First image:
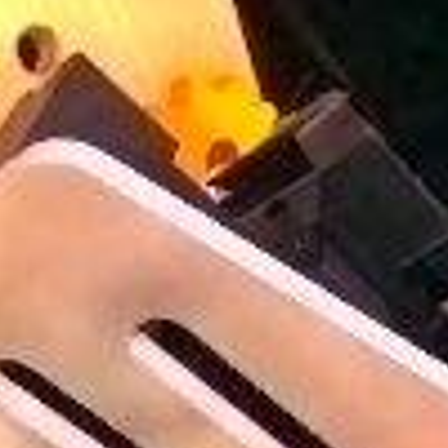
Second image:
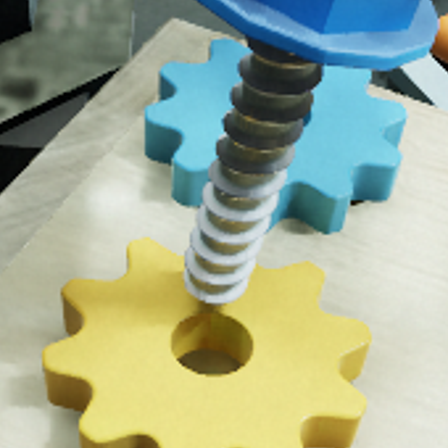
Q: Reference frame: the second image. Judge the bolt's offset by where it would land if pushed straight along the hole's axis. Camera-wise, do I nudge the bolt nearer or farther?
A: nearer
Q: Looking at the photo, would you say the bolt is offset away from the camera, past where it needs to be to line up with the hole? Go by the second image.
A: Yes
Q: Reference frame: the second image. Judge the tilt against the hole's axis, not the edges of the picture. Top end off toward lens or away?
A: away
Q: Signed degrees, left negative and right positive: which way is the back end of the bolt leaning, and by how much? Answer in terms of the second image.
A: +10.0°
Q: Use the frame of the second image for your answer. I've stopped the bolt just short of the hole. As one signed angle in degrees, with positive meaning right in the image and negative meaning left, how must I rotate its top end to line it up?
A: -10.0°
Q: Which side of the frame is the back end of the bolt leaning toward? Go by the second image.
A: Right
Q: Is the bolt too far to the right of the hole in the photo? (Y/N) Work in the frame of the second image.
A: N
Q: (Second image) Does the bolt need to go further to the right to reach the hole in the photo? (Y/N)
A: Y
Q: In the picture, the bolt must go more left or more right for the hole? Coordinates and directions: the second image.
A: More right
